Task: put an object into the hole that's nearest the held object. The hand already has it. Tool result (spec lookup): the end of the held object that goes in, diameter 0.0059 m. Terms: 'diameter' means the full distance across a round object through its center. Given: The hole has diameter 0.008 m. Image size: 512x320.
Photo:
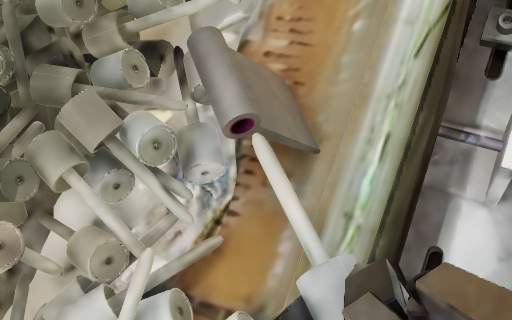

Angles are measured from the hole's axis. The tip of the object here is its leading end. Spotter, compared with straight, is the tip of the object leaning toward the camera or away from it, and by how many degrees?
Toward the camera, 3°
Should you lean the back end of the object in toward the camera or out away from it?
toward
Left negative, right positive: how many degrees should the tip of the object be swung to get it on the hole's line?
3°
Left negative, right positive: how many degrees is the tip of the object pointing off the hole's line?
-3°
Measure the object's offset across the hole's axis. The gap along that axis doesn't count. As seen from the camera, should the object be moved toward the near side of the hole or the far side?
near
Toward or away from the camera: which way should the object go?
Toward the camera
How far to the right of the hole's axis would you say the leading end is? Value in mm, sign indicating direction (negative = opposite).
3.1
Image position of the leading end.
(255, 133)
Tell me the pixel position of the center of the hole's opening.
(242, 126)
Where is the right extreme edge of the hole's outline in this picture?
(252, 121)
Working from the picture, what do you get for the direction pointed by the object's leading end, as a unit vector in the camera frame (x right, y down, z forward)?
[-0.40, -0.81, 0.43]
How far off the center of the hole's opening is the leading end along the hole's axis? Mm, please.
4.0 mm
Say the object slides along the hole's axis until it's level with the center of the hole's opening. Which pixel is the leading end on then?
(251, 124)
